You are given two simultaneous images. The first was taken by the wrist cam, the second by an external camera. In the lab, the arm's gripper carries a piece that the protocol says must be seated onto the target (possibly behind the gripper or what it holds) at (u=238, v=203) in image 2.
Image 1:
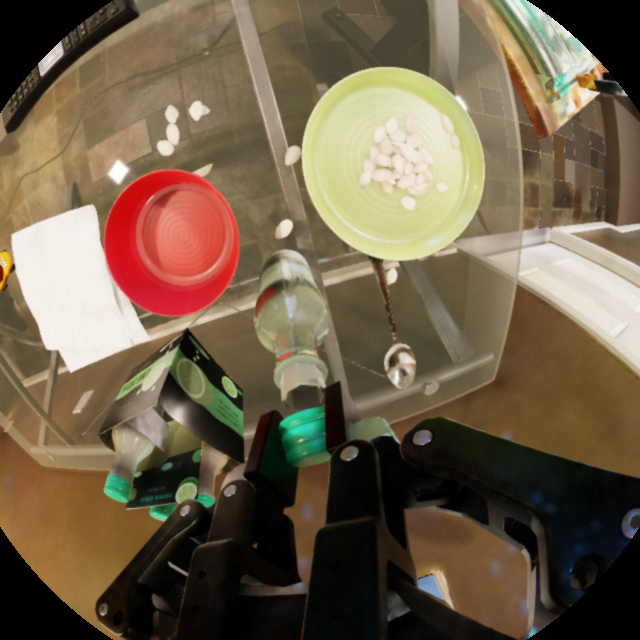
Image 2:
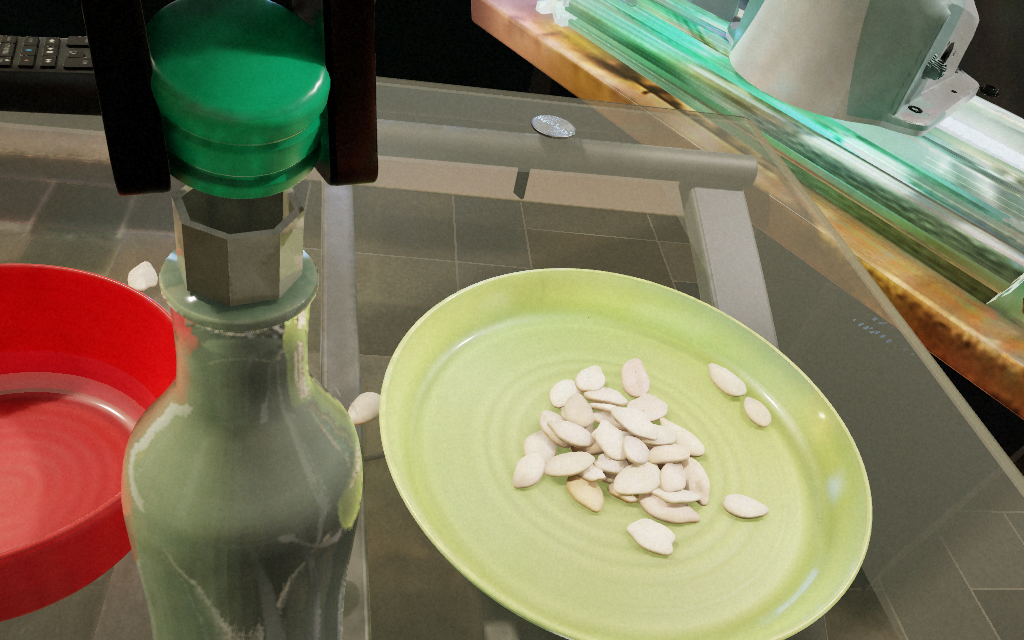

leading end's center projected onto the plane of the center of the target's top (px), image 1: [304, 398]
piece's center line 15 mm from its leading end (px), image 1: [319, 454]
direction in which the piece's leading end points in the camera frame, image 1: [-0.29, -0.72, 0.63]
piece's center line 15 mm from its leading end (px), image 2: [238, 59]
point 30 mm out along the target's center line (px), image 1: [315, 456]
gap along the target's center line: 1.24 cm
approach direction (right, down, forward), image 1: [-0.17, -0.50, 0.85]
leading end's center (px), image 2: [236, 133]
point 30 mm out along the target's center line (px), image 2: [233, 20]
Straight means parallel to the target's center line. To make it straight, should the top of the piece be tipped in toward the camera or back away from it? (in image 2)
It should be tipped 19.2 degrees back away from the camera.
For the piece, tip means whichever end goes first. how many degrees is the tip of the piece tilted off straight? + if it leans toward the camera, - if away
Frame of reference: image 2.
-19.2°
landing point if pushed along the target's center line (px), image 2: [238, 202]
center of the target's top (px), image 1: [304, 398]
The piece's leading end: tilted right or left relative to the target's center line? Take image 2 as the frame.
left
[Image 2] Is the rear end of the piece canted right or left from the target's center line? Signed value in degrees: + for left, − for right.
-1.8
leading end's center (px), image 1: [308, 420]
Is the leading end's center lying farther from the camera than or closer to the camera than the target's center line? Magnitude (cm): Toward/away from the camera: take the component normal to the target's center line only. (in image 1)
closer, 0.01 cm
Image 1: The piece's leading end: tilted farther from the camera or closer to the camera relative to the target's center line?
closer
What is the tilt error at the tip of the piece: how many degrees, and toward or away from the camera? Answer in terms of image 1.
18.3° toward the camera
